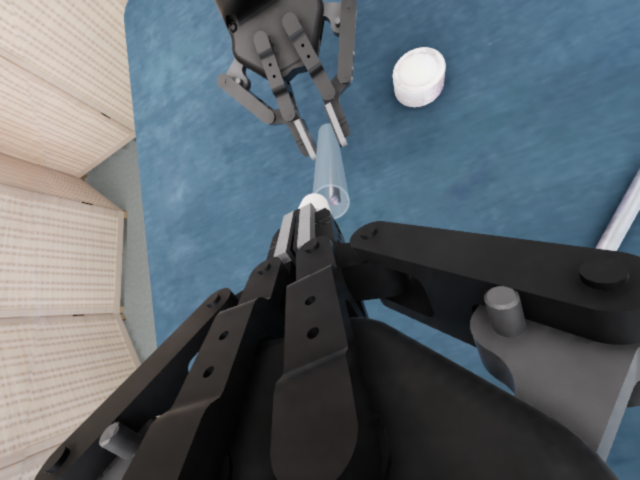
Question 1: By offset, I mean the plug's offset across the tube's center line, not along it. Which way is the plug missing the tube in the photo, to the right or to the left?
It's missing it to the left.
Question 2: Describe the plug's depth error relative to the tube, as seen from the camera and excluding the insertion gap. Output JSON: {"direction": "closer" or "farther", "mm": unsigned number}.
{"direction": "farther", "mm": 1}
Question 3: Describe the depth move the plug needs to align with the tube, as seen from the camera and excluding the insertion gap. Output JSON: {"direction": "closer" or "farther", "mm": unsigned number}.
{"direction": "closer", "mm": 1}
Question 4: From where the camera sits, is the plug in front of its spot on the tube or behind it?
behind
